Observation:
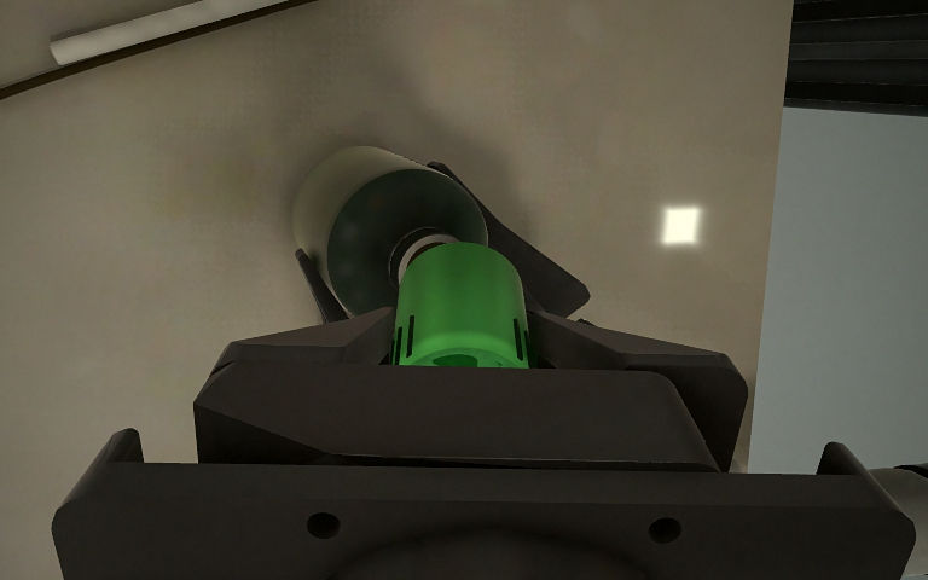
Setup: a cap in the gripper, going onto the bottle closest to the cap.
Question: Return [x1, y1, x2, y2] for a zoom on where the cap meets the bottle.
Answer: [370, 170, 600, 400]
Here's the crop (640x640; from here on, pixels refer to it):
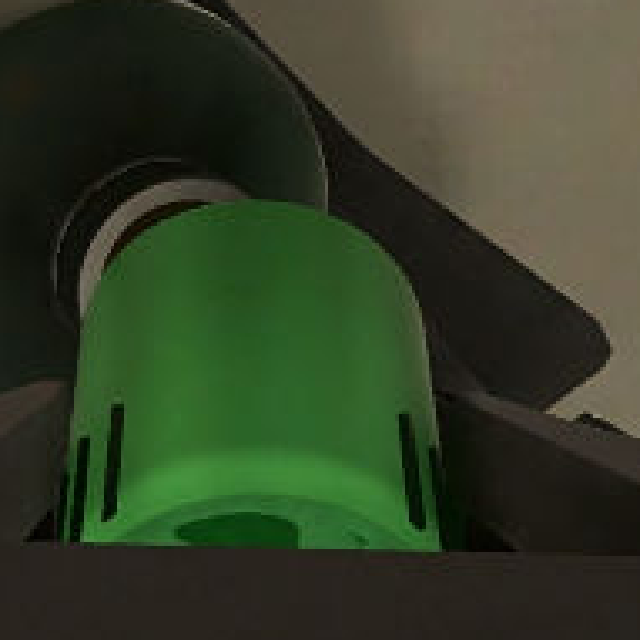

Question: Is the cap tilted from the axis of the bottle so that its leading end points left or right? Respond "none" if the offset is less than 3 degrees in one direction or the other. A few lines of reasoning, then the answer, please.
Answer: Leading end at (252, 345)
30 mm back along its center line: (255, 530)
If it were straight, that would be at (373, 439)
The difference has a component of 104.2 px left
At about 9.87 px/mm, that's 104.2 / 9.87 = 10.6 mm
Its tail end leans asin(10.6 / 30) = 21° that way, so its leading end points right
Final answer: right

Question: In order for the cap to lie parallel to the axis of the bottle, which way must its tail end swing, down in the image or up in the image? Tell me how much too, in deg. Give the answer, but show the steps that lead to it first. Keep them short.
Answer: Leading end at (252, 345)
30 mm back along its center line: (255, 530)
If it were straight, that would be at (373, 439)
The difference has a component of 87.2 px down in the image
At about 9.92 px/mm, that's 87.2 / 9.92 = 8.8 mm
Its tail end leans asin(8.8 / 30) = 17° that way, so its leading end points up in the image
Final answer: up, 17 degrees

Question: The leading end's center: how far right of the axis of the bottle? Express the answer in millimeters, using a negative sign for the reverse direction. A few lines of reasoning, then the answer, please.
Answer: Leading end at (252, 345), bottle at (186, 288)
Gap along the axis ≈ 20.1 mm
Pushed straight on, it lands at (187, 294)
Its miss has a component of 1.4 px right
Scale that way ≈ 8.14 px/mm
Offset = 1.4 / 8.14 = 0.2 mm
Final answer: 0.2

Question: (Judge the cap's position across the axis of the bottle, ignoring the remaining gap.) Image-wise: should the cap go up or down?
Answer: Up

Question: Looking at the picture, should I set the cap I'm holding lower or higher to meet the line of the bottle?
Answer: higher
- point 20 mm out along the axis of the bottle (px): (250, 337)
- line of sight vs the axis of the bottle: 26 degrees
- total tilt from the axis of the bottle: 27 degrees
